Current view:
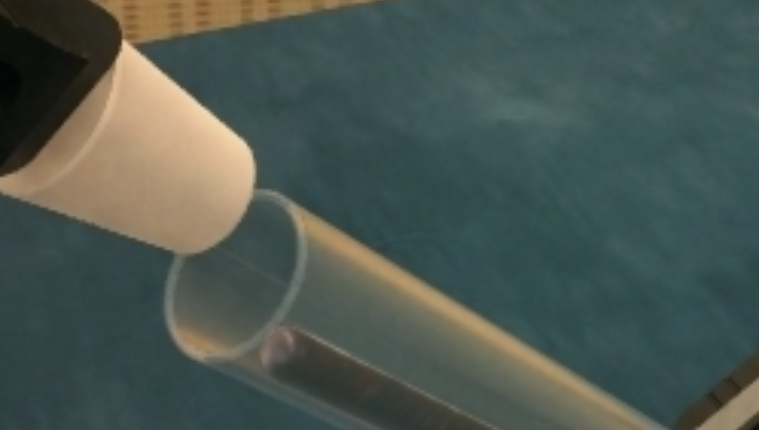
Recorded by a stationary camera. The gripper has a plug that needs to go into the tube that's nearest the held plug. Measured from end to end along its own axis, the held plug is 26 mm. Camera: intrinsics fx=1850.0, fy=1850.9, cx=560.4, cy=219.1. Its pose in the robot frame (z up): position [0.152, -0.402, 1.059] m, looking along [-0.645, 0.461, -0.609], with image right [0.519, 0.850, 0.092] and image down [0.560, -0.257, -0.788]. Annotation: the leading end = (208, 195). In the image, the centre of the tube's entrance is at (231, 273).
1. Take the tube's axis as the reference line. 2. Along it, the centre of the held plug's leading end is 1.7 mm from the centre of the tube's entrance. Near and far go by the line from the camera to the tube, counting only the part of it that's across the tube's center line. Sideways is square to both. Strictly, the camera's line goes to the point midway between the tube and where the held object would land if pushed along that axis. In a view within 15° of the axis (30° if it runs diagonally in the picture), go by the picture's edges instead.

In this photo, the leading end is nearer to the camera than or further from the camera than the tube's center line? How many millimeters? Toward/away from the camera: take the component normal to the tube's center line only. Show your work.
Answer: Leading end at (208, 195), tube at (231, 273)
Gap along the axis ≈ 1.7 mm
Pushed straight in, it lands at (217, 201)
Its miss has a component of 48.7 px further from the camera
Scale that way ≈ 5.76 px/mm
Offset = 48.7 / 5.76 = 8.5 mm
=> further, 8.5 mm
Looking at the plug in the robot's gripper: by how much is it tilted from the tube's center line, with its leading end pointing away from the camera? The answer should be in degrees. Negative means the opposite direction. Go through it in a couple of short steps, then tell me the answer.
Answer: Leading end at (208, 195)
20 mm back along its center line: (83, 124)
If it were straight, that would be at (83, 122)
The difference has a component of 0.7 px nearer to the camera
At about 5.57 px/mm, that's 0.7 / 5.57 = 0.1 mm
Its rear end leans asin(0.1 / 20) = 0° that way
=> 0
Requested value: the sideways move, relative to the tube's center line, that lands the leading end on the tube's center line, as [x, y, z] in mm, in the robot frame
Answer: [10.0, -2.6, -2.6]
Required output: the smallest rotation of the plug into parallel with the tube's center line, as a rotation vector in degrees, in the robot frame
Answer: [-1, 0, 0]
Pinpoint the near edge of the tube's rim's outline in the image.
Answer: (281, 302)
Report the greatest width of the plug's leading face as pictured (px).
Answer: 133 px
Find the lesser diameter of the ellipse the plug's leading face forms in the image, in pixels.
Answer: 86 px
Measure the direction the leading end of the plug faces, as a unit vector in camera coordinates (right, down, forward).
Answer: [0.53, 0.37, 0.76]
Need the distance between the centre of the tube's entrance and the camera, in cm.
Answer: 21.3 cm
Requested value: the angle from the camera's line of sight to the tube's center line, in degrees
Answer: 48°
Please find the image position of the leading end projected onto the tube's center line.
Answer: (221, 268)
